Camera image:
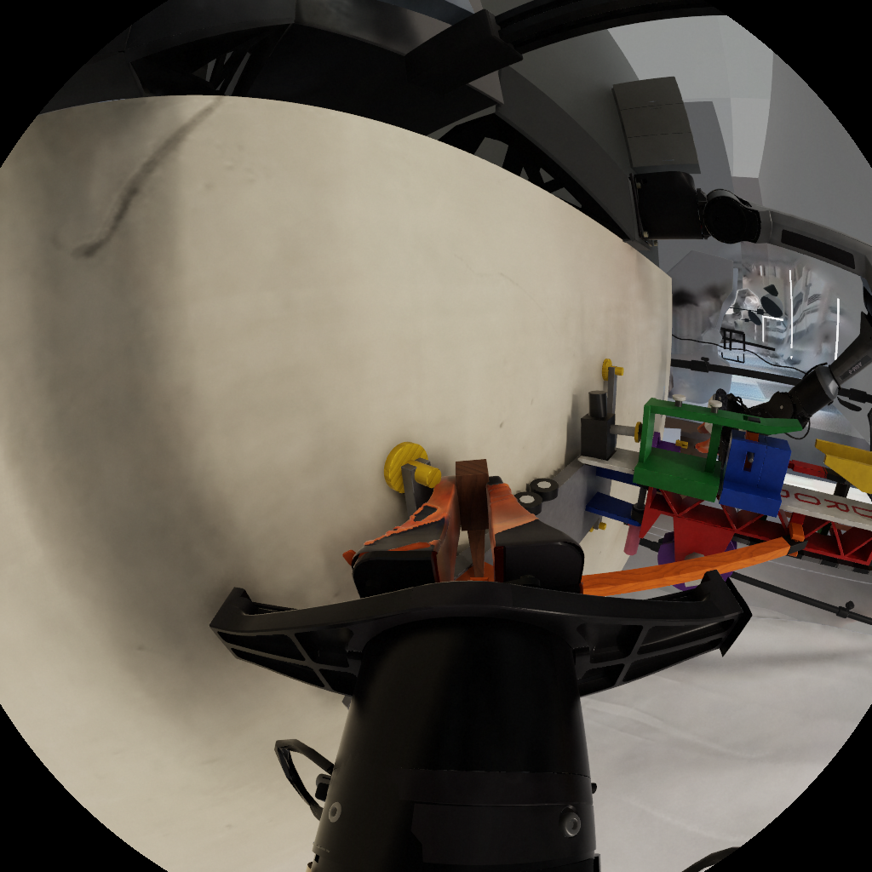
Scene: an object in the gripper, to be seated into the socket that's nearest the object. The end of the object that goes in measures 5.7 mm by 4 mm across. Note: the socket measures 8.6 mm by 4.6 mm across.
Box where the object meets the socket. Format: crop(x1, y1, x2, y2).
crop(450, 510, 550, 610)
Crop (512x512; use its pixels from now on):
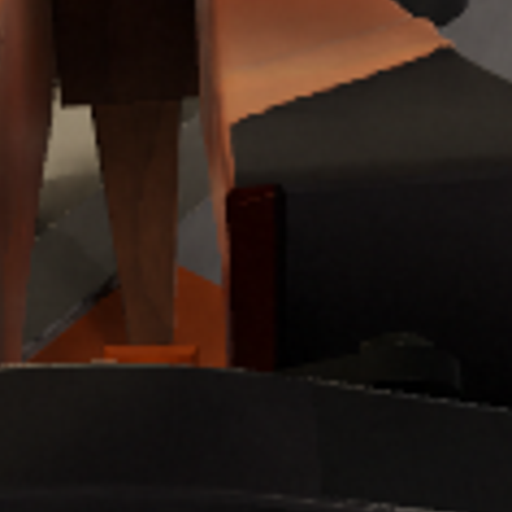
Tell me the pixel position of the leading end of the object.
[150, 332]
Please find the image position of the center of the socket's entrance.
[151, 365]
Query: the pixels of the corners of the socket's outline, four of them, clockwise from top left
[111, 351], [192, 348], [192, 380], [110, 382]
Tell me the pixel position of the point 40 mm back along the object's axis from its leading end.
[132, 62]
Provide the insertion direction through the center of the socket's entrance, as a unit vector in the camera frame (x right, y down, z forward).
[0.11, 0.93, 0.35]
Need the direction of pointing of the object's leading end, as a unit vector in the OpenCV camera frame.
[0.12, 0.88, 0.45]
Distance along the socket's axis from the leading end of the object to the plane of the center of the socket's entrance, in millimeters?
1 mm
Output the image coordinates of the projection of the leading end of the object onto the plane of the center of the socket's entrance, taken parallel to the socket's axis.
[151, 340]
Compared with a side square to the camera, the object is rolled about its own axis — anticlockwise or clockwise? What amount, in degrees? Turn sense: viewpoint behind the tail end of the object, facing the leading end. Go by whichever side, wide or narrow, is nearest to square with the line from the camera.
Unclear from this view: probably between 24 deg clockwise and 5 deg anticlockwise. A closer look or another angle would help.
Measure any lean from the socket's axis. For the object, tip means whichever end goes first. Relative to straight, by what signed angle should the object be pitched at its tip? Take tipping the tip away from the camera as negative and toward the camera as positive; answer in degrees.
+7°
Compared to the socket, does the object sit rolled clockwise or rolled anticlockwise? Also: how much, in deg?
Can't tell exactly from this view: somewhere between 6 deg clockwise and 22 deg anticlockwise. A closer look or another angle would help.
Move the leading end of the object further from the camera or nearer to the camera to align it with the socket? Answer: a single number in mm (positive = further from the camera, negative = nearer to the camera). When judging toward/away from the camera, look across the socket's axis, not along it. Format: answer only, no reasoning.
-4
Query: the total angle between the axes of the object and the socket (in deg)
7 deg
